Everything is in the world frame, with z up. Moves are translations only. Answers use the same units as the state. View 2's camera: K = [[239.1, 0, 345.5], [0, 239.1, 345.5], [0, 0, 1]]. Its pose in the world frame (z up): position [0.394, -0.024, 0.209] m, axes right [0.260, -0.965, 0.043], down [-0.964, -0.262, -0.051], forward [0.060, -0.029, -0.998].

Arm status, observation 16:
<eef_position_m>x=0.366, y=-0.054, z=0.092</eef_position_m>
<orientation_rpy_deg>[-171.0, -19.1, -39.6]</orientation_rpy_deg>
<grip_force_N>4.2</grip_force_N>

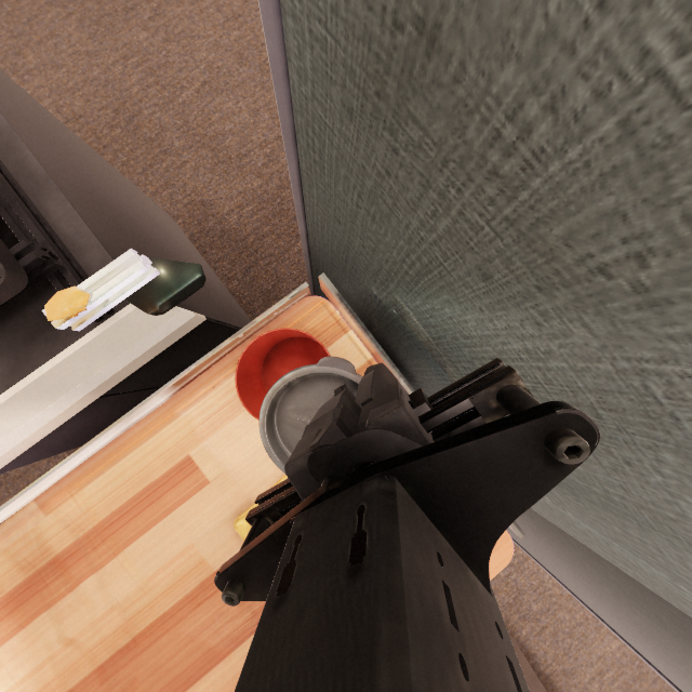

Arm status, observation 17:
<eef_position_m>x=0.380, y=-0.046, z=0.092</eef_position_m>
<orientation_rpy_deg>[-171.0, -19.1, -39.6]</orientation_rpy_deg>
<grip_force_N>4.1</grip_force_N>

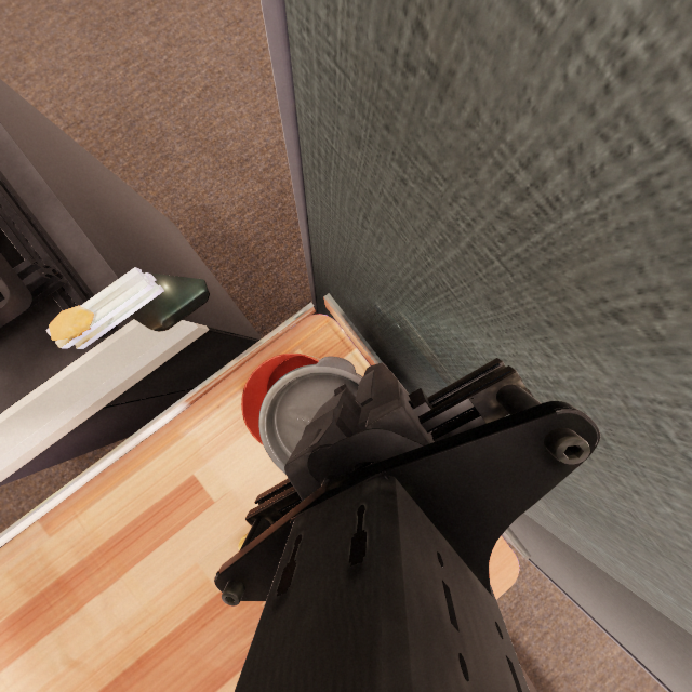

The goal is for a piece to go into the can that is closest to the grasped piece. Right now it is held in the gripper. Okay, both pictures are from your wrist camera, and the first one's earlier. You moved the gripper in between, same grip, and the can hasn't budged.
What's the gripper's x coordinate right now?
0.380
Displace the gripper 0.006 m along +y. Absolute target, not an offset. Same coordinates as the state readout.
x=0.380, y=-0.040, z=0.092
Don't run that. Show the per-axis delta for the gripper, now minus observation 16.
x=0.014, y=0.008, z=0.000
